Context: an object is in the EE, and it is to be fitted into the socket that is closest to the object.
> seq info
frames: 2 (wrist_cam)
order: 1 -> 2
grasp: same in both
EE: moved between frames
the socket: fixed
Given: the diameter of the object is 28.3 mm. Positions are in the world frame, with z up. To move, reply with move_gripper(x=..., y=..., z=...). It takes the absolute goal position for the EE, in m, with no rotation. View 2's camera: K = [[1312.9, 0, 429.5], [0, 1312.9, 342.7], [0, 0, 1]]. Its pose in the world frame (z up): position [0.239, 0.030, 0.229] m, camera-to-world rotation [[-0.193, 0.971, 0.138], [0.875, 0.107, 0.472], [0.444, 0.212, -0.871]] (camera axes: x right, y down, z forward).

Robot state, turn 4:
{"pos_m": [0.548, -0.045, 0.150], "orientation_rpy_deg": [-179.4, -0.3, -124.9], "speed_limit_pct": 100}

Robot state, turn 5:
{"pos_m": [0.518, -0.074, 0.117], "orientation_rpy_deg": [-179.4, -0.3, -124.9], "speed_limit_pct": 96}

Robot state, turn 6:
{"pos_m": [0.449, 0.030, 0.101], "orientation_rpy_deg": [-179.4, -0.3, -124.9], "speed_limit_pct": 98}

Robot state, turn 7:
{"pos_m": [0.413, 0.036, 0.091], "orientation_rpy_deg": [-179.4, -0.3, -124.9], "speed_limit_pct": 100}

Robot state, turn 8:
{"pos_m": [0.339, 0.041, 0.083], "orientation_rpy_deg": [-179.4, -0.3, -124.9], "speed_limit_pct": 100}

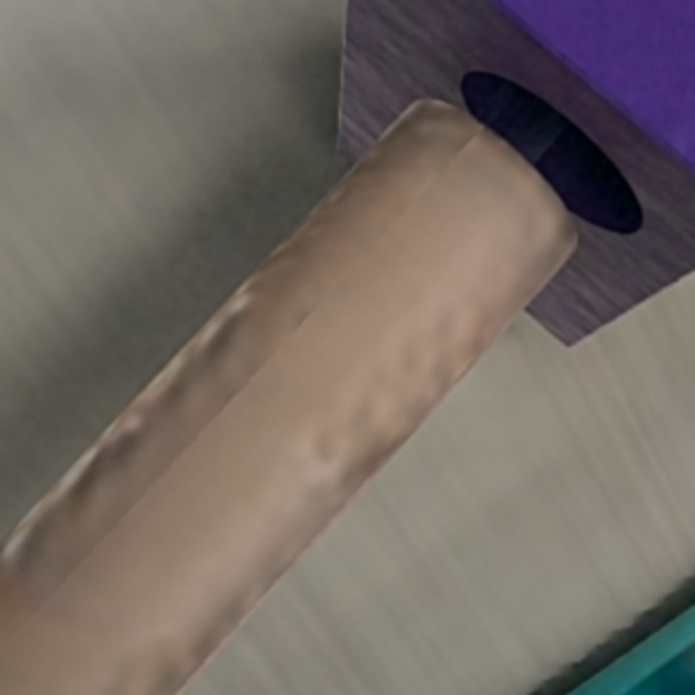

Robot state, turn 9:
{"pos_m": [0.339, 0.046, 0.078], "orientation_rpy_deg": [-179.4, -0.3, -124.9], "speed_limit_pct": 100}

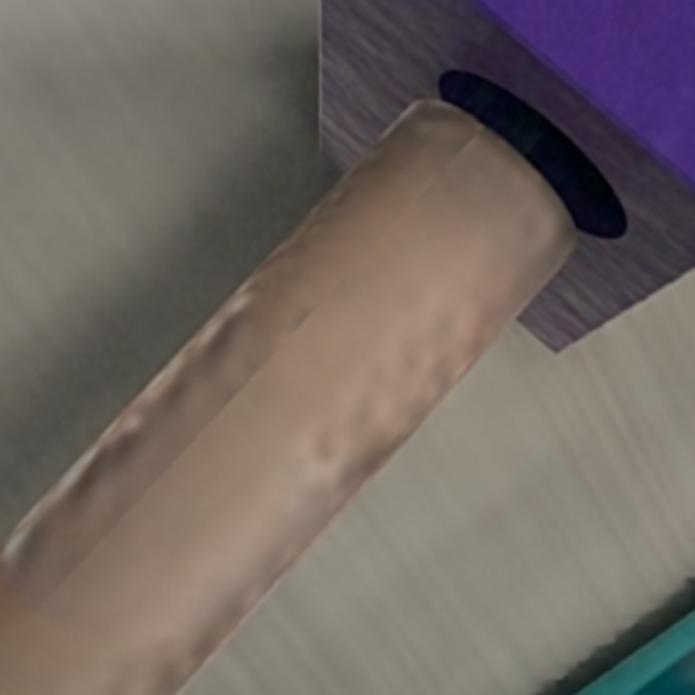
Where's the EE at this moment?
[0.339, 0.046, 0.078]
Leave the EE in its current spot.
move_gripper(x=0.339, y=0.046, z=0.078)
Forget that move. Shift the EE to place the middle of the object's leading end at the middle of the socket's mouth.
move_gripper(x=0.336, y=0.045, z=0.086)
